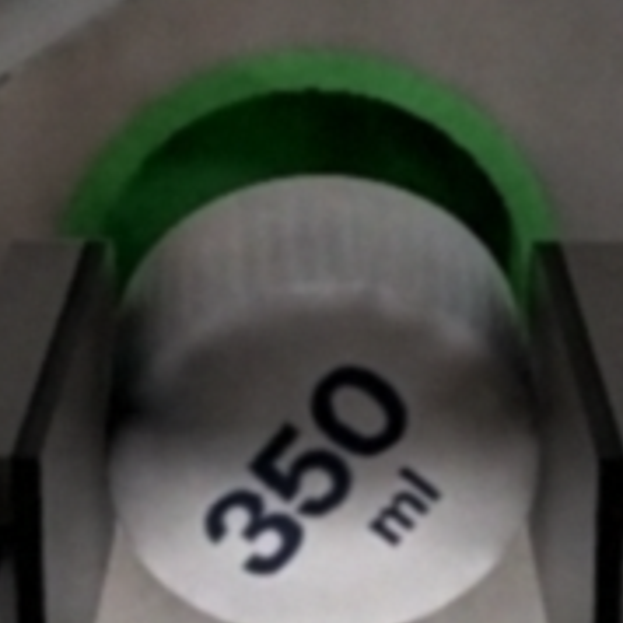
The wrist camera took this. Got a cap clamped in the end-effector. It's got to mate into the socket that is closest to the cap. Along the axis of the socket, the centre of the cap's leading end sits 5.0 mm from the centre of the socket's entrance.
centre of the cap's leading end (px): (316, 349)
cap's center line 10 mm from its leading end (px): (322, 435)
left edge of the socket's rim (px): (90, 319)
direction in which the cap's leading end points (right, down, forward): [-0.04, -0.41, 0.91]
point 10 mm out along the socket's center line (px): (313, 354)
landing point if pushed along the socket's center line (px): (313, 321)
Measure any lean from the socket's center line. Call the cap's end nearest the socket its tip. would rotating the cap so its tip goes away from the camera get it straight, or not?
yes
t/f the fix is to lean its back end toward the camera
true
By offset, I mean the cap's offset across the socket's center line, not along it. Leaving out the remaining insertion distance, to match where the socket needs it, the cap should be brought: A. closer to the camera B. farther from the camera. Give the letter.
A
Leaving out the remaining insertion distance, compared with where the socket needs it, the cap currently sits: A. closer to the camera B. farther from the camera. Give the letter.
B
